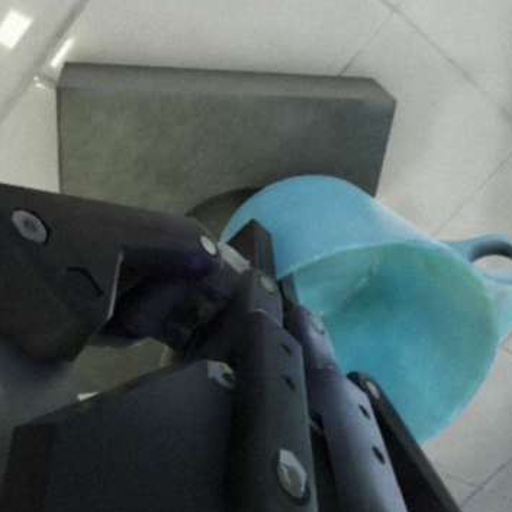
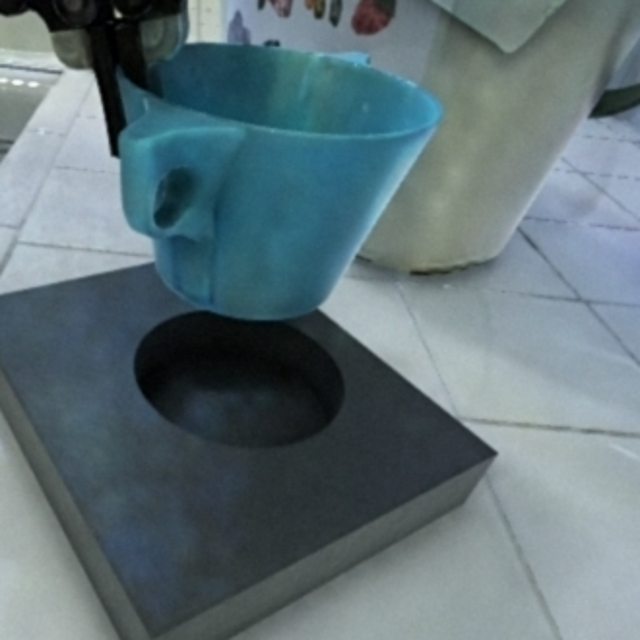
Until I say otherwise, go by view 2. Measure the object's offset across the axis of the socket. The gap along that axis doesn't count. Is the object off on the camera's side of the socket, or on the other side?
the other side

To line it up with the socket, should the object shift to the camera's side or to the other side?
the camera's side

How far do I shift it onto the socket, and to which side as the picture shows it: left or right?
5.6 mm to the right
